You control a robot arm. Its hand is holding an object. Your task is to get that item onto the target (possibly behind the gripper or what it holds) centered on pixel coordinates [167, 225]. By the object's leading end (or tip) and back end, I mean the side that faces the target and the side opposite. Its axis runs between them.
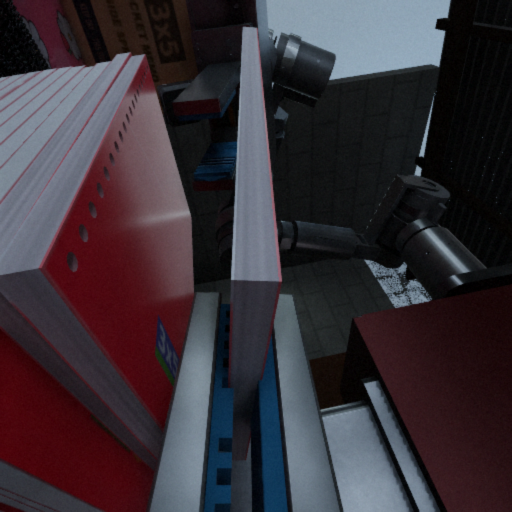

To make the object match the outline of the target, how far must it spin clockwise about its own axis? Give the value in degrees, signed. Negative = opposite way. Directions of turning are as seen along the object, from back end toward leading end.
+5
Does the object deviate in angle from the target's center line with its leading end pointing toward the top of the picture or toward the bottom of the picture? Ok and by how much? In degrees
up, 13°
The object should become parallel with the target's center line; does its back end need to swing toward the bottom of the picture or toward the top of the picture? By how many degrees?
up, 13°
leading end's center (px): (235, 210)
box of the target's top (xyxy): [38, 52, 200, 482]
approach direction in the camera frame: [-0.98, 0.18, -0.06]
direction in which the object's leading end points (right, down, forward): [-1.00, -0.04, -0.06]
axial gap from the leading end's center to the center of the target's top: 23.3 mm
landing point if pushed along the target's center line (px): (166, 223)
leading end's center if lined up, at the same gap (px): (236, 213)
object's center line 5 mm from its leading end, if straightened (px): (250, 208)
